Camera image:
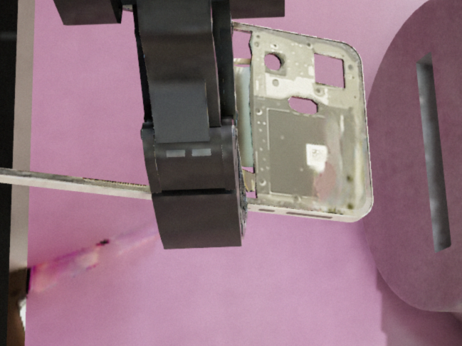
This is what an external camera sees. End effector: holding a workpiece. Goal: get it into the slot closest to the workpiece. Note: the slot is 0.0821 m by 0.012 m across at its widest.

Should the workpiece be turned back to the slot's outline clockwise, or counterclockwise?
clockwise
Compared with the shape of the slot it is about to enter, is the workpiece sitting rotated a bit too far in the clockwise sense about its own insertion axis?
No
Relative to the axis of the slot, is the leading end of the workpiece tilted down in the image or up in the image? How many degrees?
down, 2°
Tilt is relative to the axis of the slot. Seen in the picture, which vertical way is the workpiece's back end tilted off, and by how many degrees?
Up, 2°
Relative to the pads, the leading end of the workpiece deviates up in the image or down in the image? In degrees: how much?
0°
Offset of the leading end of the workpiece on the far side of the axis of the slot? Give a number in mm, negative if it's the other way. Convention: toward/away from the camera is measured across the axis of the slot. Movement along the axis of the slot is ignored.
+8.1
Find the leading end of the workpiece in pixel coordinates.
(364, 132)
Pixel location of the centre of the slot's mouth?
(432, 150)
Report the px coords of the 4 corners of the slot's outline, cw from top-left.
(415, 62), (431, 50), (451, 245), (434, 253)
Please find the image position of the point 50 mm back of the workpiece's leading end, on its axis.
(248, 114)
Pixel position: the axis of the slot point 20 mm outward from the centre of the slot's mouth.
(389, 145)
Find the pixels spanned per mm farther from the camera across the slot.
1.3
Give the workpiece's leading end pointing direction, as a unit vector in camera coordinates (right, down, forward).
[0.92, 0.12, 0.38]
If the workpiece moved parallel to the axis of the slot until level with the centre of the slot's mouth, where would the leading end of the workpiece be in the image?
(423, 138)
